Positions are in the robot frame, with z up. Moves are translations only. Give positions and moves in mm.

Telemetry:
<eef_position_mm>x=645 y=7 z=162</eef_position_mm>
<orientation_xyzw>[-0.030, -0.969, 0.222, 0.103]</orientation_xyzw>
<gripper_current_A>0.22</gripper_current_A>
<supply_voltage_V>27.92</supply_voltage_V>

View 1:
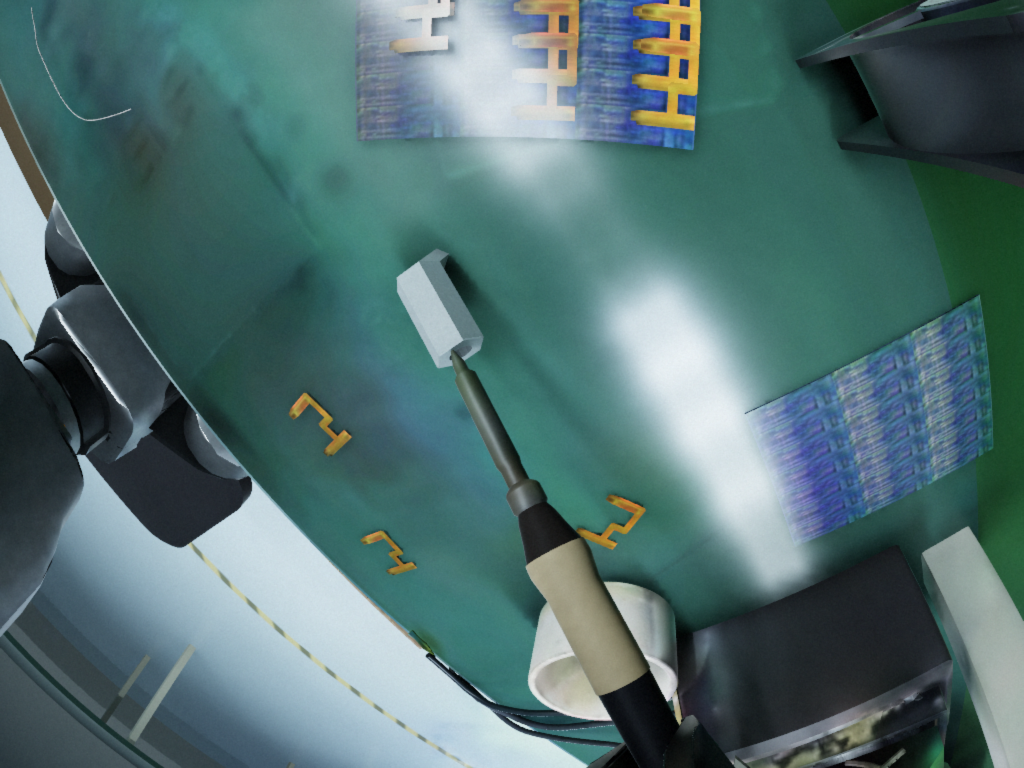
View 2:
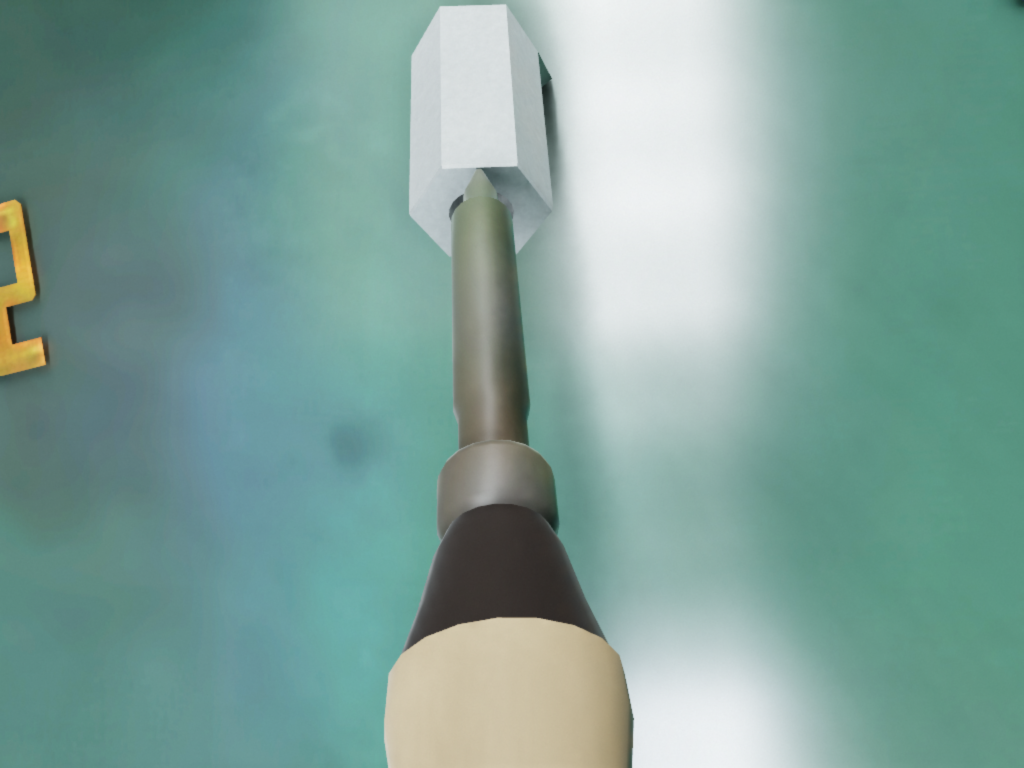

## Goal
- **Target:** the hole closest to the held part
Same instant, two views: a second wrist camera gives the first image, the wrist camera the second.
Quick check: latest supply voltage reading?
27.92 V
